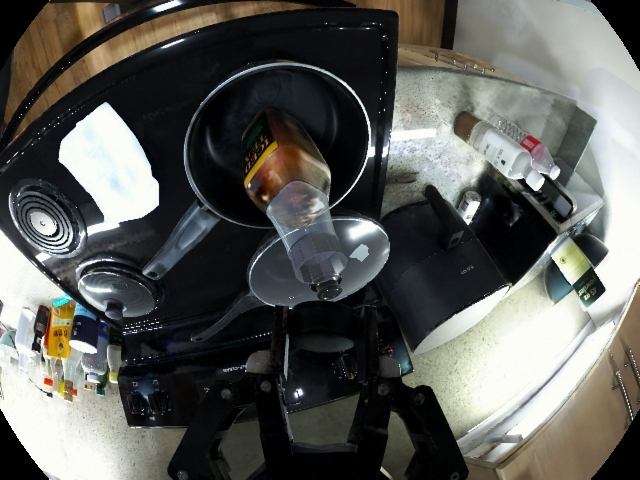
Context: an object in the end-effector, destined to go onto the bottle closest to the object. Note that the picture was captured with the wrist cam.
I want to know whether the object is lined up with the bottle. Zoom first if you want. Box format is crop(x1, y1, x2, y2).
crop(240, 230, 390, 380)
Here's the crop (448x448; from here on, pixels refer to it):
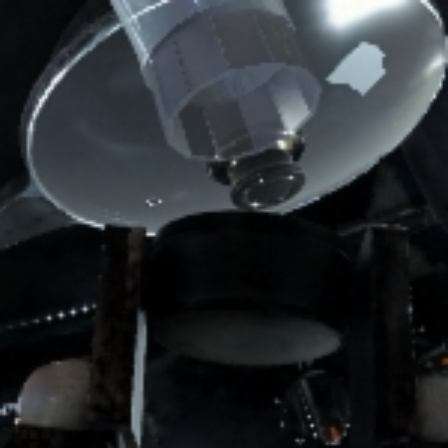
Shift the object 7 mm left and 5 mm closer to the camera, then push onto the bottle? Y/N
No. That move goes the wrong way. Swing the object's tail end 19° right and 5° farther from the camera, pivoting on its leading end. Shift the object 7 mm right and 5 mm closer to the camera. Then push it straight on.
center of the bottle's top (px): (244, 115)
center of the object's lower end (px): (254, 249)
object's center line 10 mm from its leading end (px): (251, 295)
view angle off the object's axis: 65°
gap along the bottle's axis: 27 mm
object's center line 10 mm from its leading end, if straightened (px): (269, 294)
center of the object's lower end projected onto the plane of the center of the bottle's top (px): (216, 138)
